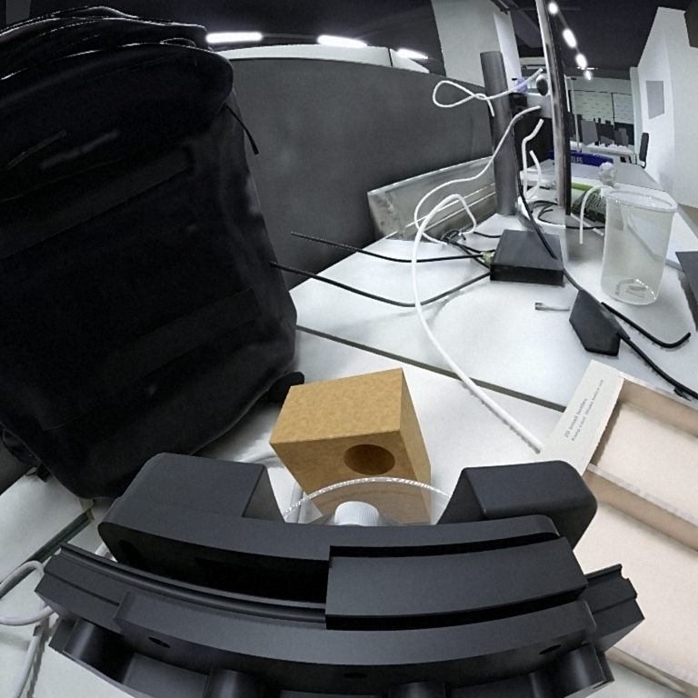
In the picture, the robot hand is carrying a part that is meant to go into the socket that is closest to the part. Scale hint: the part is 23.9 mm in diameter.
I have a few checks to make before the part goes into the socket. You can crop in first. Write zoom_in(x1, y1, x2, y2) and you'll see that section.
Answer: zoom_in(310, 430, 430, 550)
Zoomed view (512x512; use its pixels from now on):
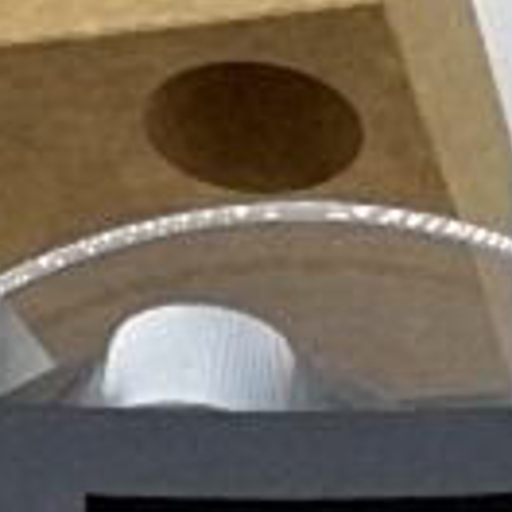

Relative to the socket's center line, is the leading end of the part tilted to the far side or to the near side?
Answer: far side

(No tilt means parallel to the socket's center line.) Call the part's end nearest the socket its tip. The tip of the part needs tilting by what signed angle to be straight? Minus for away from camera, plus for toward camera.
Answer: +6°

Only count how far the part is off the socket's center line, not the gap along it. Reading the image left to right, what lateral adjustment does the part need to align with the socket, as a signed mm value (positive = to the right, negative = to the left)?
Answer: +2 mm

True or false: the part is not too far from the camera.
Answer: False

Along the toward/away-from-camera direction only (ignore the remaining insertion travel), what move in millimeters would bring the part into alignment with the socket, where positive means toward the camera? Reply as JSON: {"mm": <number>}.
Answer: {"mm": 13}

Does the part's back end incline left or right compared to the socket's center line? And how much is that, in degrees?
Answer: right, 1°

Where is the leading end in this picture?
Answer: (202, 353)

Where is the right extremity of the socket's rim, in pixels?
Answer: (363, 144)

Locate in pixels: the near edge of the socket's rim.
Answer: (262, 62)

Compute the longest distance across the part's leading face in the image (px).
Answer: 183 px

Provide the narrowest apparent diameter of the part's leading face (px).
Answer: 98 px

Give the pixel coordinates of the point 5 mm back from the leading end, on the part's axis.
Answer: (198, 389)

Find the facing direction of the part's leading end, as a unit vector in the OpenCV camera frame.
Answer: [0.12, -0.48, 0.87]

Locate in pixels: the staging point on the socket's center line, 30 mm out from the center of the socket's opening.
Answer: (222, 352)

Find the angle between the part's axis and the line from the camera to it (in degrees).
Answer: 56°

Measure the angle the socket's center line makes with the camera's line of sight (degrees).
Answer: 53°

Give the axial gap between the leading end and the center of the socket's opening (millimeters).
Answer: 23 mm

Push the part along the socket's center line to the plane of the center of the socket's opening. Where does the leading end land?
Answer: (227, 191)
